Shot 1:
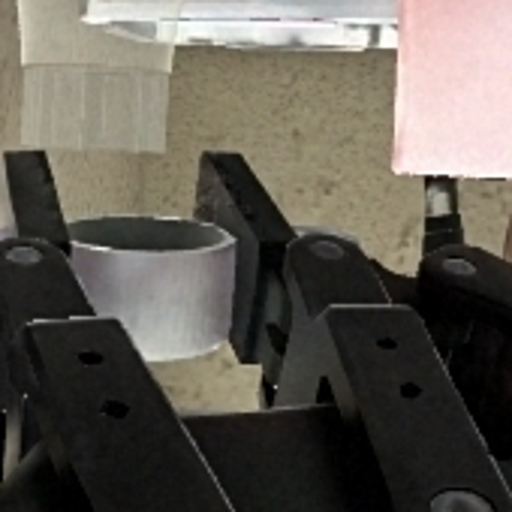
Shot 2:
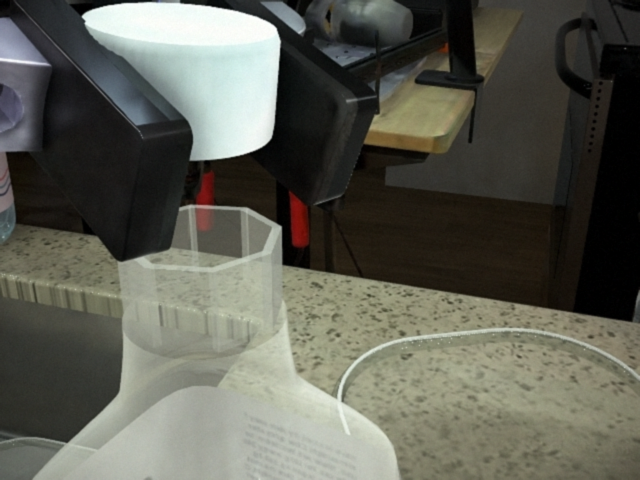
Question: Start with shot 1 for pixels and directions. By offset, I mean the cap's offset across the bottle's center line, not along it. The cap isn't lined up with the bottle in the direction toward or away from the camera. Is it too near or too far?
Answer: Too near
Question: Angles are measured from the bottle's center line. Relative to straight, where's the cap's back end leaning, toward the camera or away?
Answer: It's leaning away from the camera.
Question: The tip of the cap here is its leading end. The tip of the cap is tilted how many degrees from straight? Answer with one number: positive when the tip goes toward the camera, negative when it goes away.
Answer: +5.3°
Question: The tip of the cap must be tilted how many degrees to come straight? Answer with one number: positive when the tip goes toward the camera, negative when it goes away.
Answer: -5.3°
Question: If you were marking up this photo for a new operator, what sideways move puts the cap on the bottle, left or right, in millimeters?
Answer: Left, 9.3 mm
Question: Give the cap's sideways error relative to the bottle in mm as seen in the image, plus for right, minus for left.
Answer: +9.3 mm
